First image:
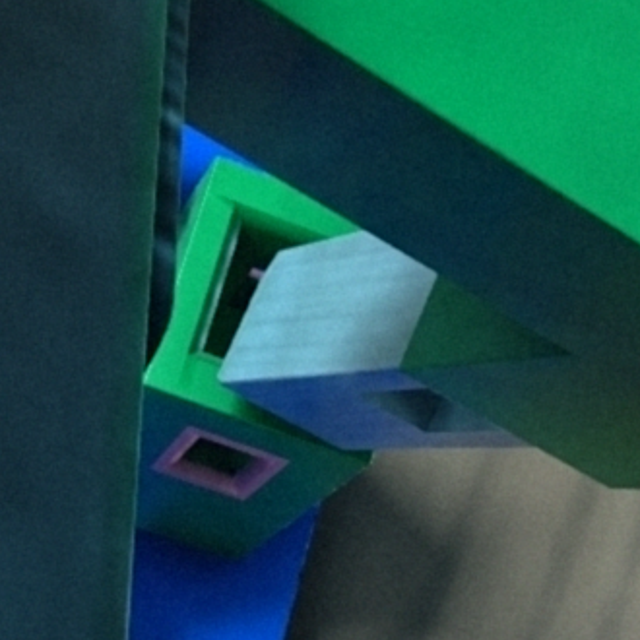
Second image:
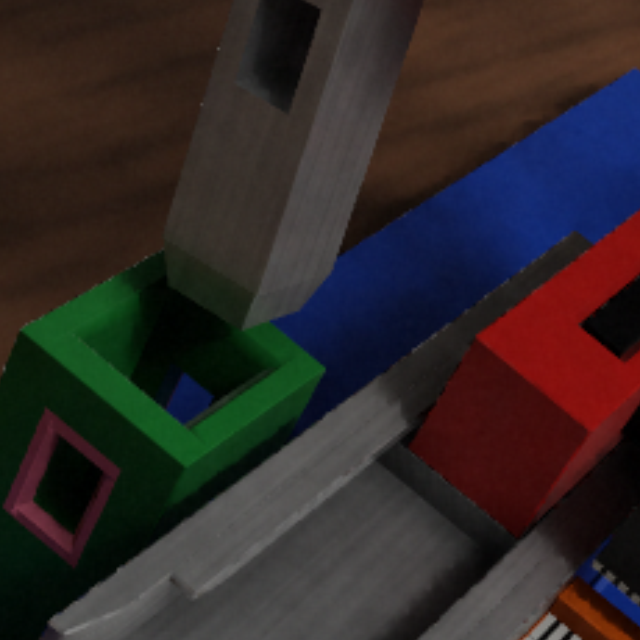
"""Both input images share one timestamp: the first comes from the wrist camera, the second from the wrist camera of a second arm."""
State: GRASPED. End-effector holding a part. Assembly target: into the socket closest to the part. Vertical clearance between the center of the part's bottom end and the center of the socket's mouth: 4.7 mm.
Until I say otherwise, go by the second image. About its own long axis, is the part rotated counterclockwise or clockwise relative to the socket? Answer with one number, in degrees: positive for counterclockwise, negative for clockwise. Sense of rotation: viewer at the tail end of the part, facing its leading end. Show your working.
Across its leading end, its midline runs from (195, 274) to (273, 323)
Matched to the socket, that would run from (192, 275) to (275, 322)
So it's rolled about 5° clockwise
Answer: -5

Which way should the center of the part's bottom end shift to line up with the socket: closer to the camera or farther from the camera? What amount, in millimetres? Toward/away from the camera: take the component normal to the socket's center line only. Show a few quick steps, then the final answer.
The second image: leading end at (234, 299), socket at (180, 348)
The first image: leading end at (285, 353), socket at (293, 306)
Let g be the gap along the axis, d the offset away from the second image's camera, and s the offset to the right in the second image
s ≈ 3.0 mm
In the second image it looks 7.7 mm out along the axis: 0.73 g + 0.68 d - 0.01 s = 7.7
In the first image it looks -3.8 mm out along the axis: 0.43 g - 0.62 d - 0.65 s = -3.8
Solving: g = 4.7 mm, d = 6.3 mm
Answer: Closer, 6.3 mm

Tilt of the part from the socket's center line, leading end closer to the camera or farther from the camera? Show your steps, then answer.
Leading end at (234, 299)
30 mm back along its center line: (309, 64)
If it were straight, that would be at (327, 108)
The difference has a component of 39.3 px farther from the camera
At about 5.31 px/mm, that's 39.3 / 5.31 = 7.4 mm
Its tail end leans asin(7.4 / 30) = 14° that way, so its leading end points closer to the camera
Answer: Closer

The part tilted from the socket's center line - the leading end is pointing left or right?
Right

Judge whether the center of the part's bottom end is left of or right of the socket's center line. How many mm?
Right, 3.0 mm

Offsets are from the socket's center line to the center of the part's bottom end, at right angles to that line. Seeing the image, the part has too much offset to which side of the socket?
The right
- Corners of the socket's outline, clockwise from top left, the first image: (239, 207), (387, 264), (348, 408), (193, 352)
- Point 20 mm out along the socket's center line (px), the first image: (357, 236)
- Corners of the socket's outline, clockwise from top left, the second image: (75, 332), (172, 276), (278, 363), (188, 425)
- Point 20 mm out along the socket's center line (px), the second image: (239, 225)
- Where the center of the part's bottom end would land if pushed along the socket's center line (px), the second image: (220, 326)
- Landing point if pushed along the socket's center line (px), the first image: (272, 367)
